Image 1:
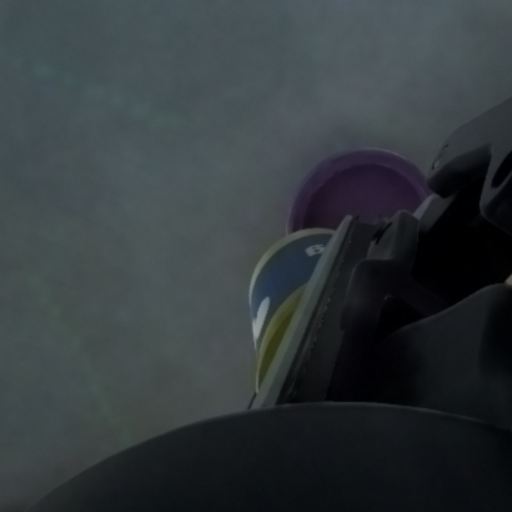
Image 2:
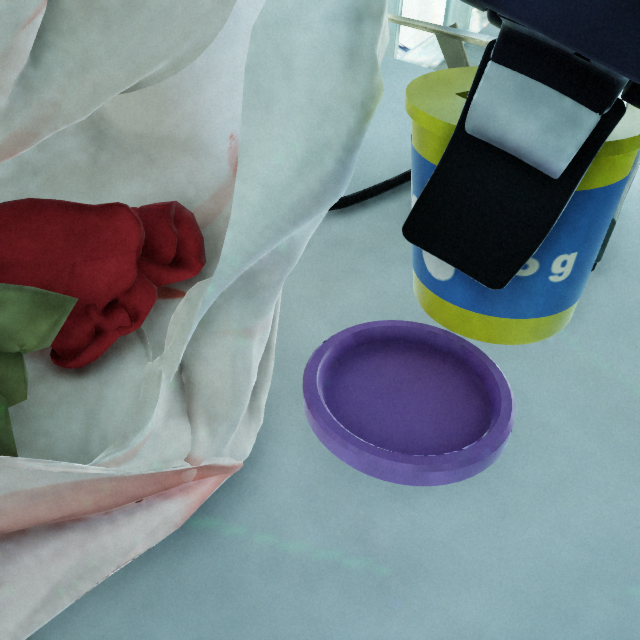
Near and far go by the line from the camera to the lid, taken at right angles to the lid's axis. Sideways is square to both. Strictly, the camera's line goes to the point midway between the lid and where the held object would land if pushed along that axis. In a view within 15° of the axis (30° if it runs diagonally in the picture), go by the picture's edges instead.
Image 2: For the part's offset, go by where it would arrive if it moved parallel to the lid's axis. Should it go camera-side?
Yes.
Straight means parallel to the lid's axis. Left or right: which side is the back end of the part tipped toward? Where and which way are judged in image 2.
Left
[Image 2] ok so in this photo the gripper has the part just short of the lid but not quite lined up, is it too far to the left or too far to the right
too far to the right
